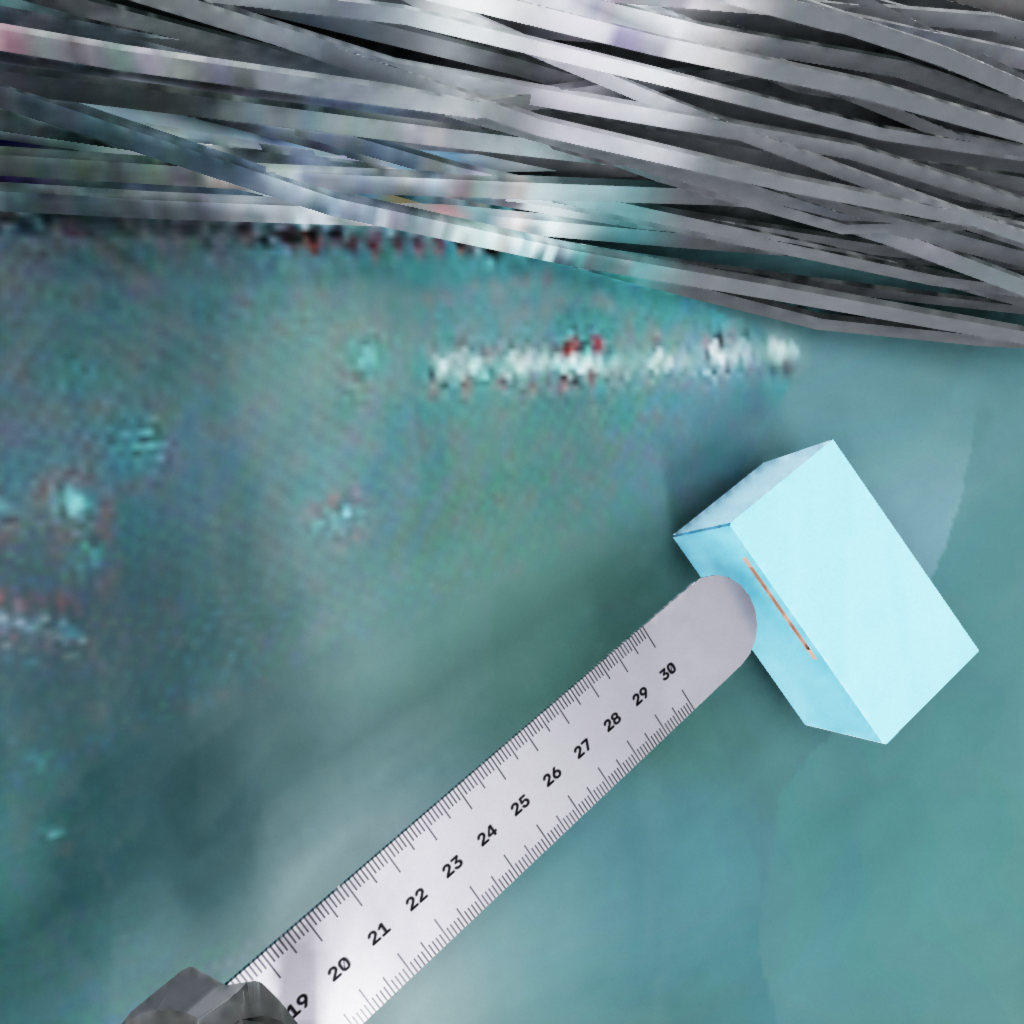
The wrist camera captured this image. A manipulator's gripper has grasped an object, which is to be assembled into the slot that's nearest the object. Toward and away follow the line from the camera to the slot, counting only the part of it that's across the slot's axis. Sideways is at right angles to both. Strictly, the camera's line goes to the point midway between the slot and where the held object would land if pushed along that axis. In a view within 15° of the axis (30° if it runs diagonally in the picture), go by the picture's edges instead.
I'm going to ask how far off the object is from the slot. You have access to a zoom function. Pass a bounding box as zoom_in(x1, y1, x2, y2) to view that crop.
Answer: zoom_in(430, 370, 870, 810)
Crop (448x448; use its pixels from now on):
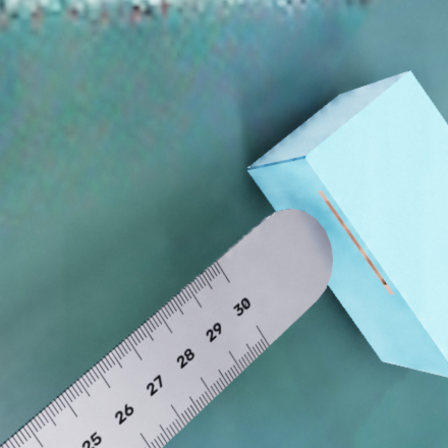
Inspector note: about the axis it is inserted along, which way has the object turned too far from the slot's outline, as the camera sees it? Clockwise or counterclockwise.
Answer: clockwise
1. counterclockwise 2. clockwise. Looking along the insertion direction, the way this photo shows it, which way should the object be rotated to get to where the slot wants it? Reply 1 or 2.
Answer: 1
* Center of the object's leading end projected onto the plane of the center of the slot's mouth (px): [332, 222]
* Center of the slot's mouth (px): [356, 242]
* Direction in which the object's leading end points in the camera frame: [0.76, -0.55, 0.35]
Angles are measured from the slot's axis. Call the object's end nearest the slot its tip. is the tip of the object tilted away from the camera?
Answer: yes
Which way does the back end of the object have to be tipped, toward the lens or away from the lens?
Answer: Away from the lens
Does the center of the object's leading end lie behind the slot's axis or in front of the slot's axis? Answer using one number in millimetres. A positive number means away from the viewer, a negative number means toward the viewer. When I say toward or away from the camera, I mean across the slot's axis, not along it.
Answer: 2
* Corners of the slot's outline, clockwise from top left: [324, 200], [328, 200], [387, 284], [383, 284]
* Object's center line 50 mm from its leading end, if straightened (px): [184, 349]
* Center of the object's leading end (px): [324, 229]
